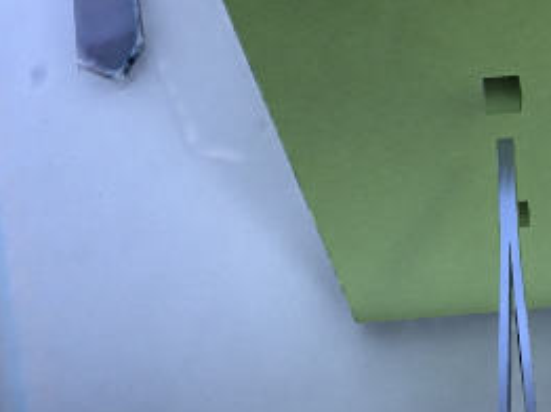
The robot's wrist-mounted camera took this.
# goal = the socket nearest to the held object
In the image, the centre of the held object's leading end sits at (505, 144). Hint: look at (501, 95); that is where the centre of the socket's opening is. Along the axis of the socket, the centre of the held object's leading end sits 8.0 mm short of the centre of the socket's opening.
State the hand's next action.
Tilt the held object's tail end 8 degrees away from the camera, pivoting on its leading end. Shift the held object 1.8 mm away from the camera. Then guide it straight in.
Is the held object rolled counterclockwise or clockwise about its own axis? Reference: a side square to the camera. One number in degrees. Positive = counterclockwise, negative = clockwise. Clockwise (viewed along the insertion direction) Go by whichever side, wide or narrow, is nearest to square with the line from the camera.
1
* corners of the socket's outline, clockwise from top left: (479, 78), (521, 74), (523, 112), (483, 115)
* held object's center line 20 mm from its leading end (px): (512, 288)
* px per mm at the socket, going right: 7.7
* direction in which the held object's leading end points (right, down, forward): [-0.05, -0.74, 0.67]
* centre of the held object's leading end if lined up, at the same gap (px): (506, 150)
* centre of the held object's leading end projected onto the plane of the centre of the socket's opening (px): (501, 88)
